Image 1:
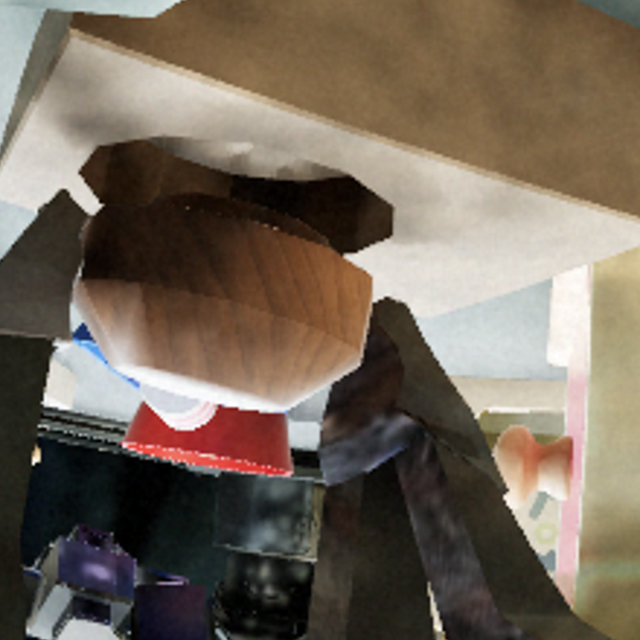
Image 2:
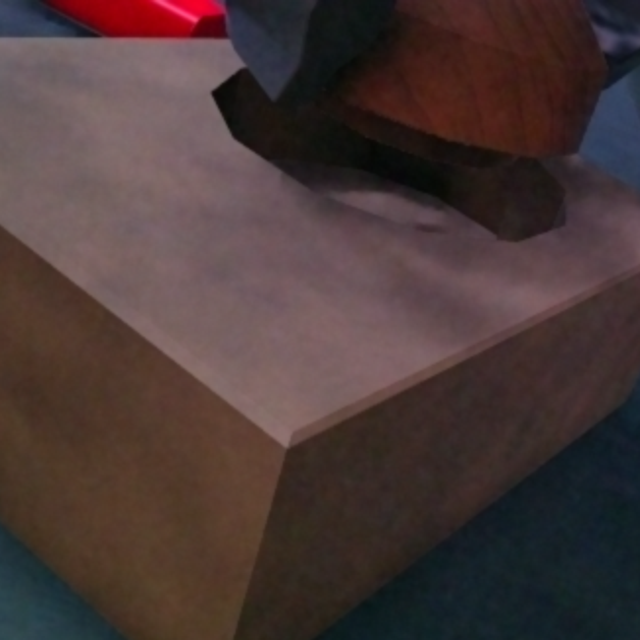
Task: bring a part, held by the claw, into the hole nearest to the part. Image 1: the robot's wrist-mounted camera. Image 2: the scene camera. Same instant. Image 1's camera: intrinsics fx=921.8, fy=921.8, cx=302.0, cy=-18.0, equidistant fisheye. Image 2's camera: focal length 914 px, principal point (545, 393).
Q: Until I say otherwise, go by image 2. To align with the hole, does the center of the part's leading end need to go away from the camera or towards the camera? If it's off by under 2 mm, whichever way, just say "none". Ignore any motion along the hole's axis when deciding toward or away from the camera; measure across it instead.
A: none

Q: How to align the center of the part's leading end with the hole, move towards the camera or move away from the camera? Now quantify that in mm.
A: 0.9 mm away

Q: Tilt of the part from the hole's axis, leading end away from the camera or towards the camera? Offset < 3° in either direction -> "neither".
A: Towards
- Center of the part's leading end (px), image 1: (237, 230)
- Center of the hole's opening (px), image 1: (236, 206)
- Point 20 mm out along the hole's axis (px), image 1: (214, 332)
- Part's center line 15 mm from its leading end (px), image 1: (214, 324)
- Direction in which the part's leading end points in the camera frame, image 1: [0.20, -0.81, 0.55]
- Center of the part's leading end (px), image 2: (410, 122)
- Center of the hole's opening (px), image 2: (402, 145)
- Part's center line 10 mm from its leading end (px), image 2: (433, 47)
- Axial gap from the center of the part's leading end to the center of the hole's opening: 3.8 mm
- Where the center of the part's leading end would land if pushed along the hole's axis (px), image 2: (402, 148)
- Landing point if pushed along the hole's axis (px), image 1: (241, 206)
